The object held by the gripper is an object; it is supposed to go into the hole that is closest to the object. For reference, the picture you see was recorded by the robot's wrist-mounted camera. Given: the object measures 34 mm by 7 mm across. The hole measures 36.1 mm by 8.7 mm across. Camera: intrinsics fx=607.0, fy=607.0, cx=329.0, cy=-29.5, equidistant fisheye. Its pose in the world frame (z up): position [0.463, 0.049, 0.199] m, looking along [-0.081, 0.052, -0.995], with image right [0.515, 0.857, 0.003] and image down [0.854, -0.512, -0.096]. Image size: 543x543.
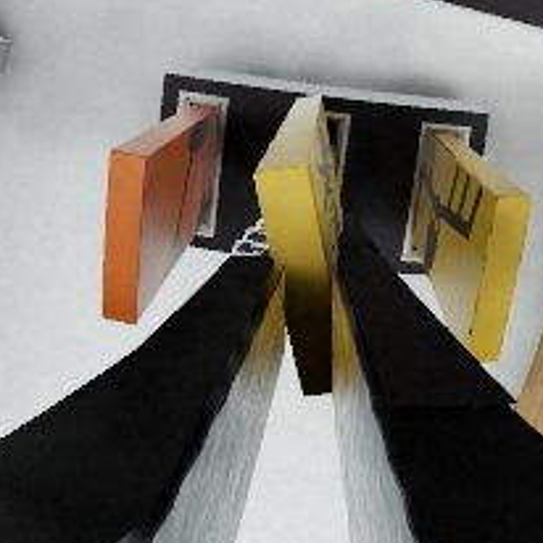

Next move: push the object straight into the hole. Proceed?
No. Twist the object 17 deg clockwise, as seen from its rear end. Shift the object 0.9 mm left and 8.0 mm down in the image. Then slide it straight in.
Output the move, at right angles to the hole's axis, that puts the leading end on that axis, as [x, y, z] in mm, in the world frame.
[6.4, -4.9, 0.0]
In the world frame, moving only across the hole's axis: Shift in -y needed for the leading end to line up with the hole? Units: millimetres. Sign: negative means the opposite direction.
4.9
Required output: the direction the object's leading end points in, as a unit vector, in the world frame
[0.01, 0.00, -1.00]
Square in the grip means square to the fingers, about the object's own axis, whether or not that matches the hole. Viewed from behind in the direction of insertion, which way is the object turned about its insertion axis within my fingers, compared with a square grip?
Anticlockwise
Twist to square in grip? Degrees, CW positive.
+13°
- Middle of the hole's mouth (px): (316, 183)
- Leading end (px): (319, 156)
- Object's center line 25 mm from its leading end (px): (317, 176)
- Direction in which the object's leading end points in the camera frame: [0.00, 0.11, 0.99]
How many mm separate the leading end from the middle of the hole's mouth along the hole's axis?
Unclear when looking along the axis: probably 0 to 15 mm. A side view would settle it.
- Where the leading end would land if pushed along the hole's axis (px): (319, 155)
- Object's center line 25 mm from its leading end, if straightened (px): (317, 178)
